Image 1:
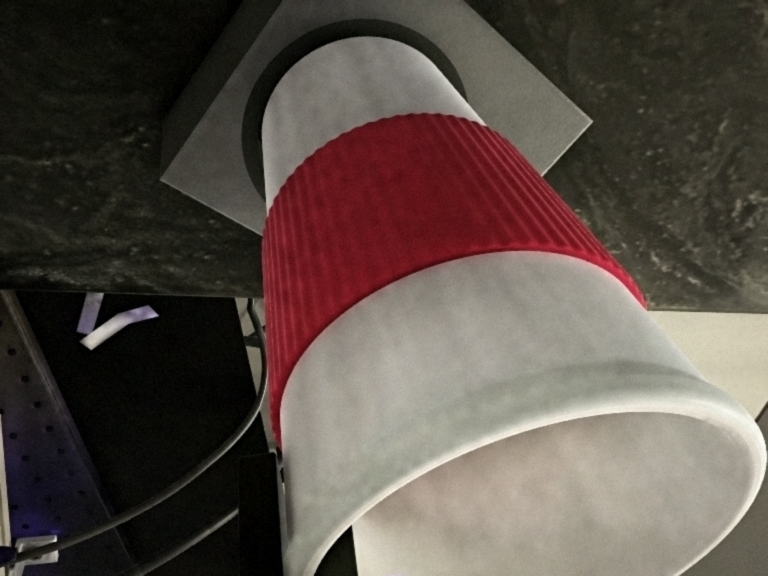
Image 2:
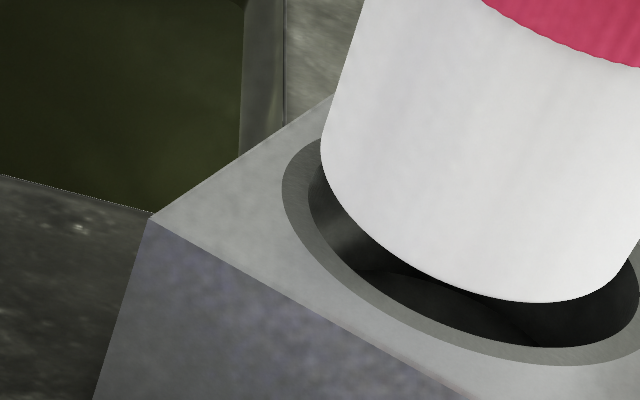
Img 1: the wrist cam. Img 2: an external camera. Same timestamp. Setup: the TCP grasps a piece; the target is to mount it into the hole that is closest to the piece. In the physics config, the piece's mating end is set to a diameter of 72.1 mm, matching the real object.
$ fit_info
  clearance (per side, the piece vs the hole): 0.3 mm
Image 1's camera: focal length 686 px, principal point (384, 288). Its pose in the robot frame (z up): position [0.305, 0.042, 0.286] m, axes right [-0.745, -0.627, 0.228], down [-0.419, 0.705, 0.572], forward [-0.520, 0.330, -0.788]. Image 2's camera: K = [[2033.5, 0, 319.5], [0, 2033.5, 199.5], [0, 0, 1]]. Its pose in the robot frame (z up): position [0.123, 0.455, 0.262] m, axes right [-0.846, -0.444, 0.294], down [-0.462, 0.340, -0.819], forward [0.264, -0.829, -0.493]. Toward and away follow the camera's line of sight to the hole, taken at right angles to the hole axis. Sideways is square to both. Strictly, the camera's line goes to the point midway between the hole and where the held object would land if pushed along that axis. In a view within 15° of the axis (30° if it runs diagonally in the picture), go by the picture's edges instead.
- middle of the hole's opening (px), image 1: (359, 139)
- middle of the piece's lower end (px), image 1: (359, 131)
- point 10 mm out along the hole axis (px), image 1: (364, 150)
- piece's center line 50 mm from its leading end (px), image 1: (392, 213)
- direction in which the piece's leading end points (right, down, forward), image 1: [-0.22, -0.65, 0.72]
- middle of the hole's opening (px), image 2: (475, 238)
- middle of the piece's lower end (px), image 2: (473, 194)
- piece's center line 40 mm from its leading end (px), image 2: (544, 40)
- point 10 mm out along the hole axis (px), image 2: (491, 199)
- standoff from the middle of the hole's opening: 6.8 mm
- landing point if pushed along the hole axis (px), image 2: (462, 221)
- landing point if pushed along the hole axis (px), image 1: (355, 123)

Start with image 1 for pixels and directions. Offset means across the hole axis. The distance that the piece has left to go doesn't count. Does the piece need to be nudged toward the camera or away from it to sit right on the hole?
Away from it

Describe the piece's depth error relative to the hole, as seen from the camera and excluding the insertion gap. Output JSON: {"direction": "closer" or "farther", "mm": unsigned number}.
{"direction": "closer", "mm": 6.0}

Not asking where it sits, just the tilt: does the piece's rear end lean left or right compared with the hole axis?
left

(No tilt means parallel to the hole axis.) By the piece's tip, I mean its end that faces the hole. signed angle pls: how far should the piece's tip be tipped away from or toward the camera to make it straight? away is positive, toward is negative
+5°

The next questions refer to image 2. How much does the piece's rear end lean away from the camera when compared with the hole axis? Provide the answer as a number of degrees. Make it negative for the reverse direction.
-5

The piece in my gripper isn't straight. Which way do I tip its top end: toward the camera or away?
Away from the camera.

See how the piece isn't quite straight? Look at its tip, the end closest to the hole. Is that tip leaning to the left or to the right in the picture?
Left

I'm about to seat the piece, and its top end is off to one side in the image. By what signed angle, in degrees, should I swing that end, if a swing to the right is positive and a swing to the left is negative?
-2°

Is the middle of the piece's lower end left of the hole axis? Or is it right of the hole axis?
left
